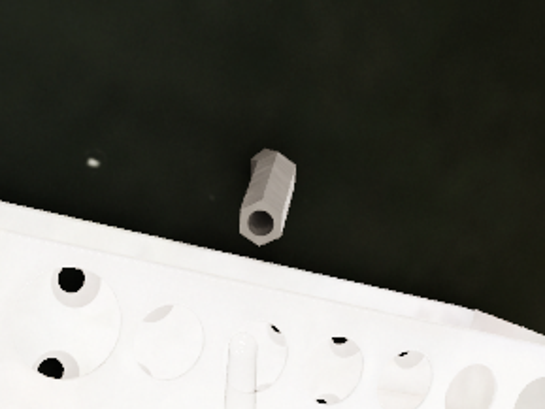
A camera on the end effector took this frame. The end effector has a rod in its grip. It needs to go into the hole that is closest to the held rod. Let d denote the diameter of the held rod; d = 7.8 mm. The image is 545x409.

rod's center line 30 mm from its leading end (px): (240, 393)
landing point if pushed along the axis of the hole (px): (270, 243)
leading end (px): (243, 341)
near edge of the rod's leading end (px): (246, 330)
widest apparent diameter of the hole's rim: 27 px
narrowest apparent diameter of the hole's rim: 25 px
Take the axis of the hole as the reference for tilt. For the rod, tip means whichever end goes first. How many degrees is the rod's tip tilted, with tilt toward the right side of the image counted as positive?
-5°
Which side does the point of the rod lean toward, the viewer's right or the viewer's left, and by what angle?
The viewer's left, 5°
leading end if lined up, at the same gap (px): (230, 318)
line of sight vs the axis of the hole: 22 deg
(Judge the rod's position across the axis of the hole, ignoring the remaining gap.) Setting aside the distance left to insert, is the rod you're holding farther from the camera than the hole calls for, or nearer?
Farther
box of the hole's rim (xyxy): [247, 210, 273, 236]
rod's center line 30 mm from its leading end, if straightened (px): (228, 395)
